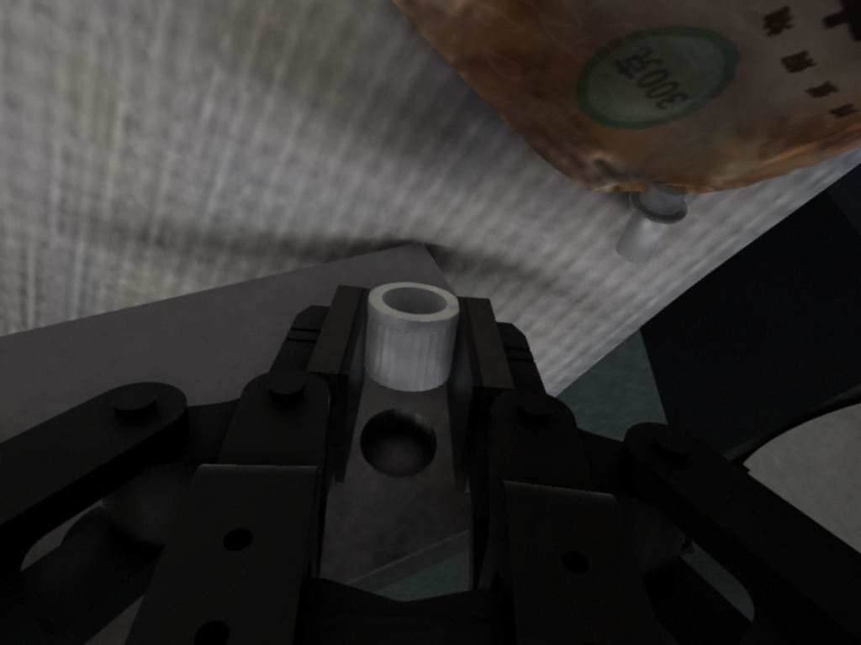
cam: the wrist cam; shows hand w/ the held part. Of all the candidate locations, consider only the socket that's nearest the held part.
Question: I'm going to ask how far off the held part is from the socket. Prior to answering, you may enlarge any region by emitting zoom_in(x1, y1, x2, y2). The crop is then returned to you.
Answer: zoom_in(260, 240, 550, 530)
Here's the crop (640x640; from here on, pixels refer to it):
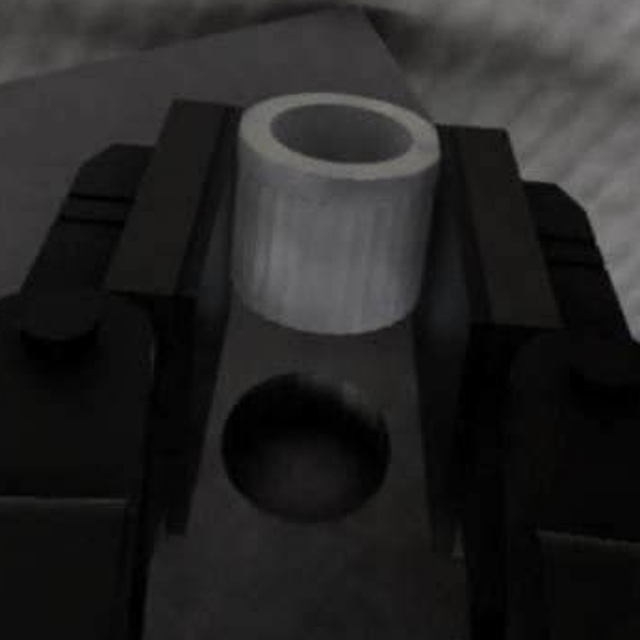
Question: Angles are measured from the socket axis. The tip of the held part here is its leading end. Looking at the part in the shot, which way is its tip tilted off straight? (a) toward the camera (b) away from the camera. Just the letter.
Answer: a
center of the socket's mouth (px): (306, 444)
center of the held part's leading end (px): (325, 285)
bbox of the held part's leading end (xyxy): [230, 238, 419, 338]
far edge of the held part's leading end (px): (330, 239)
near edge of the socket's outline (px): (297, 522)
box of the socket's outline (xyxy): [221, 372, 390, 522]
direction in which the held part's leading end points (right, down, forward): [-0.11, 0.89, 0.44]
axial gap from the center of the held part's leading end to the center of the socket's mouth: 31.2 mm
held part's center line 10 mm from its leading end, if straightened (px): (332, 220)
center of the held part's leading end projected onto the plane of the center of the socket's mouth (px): (307, 444)
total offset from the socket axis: 0.1 mm
